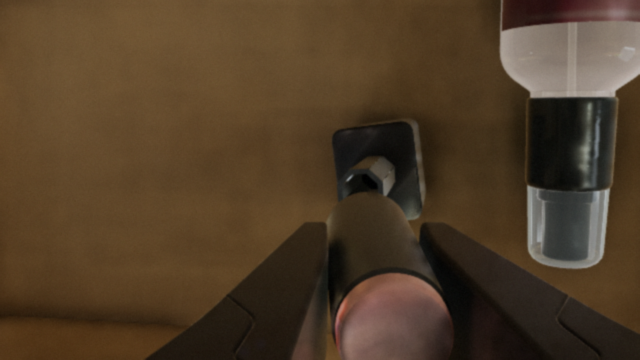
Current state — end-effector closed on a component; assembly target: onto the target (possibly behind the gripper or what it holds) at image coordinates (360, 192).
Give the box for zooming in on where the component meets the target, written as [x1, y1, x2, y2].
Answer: [290, 130, 500, 340]
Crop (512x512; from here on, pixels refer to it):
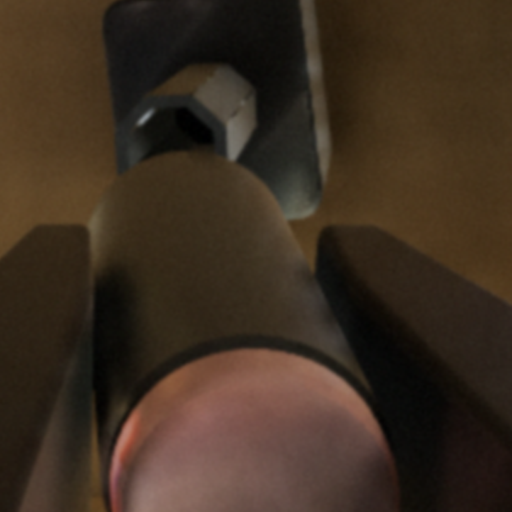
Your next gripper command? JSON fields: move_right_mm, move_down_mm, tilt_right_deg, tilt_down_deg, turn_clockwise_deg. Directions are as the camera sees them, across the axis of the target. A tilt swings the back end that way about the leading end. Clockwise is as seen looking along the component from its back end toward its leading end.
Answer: {"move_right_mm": -6.1, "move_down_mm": -3.1, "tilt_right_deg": -12, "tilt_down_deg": -5, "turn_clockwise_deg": 0}
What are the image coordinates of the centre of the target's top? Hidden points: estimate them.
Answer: (170, 151)
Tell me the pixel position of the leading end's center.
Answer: (186, 251)
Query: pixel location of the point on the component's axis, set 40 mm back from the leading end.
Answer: (242, 455)
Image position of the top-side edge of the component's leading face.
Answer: (188, 150)
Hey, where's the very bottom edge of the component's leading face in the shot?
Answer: (184, 348)
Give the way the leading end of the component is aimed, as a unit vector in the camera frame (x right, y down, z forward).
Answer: [-0.01, -0.21, 0.98]
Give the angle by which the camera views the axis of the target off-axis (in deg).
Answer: 11°
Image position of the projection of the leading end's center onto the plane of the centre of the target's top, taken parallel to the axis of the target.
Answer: (227, 181)
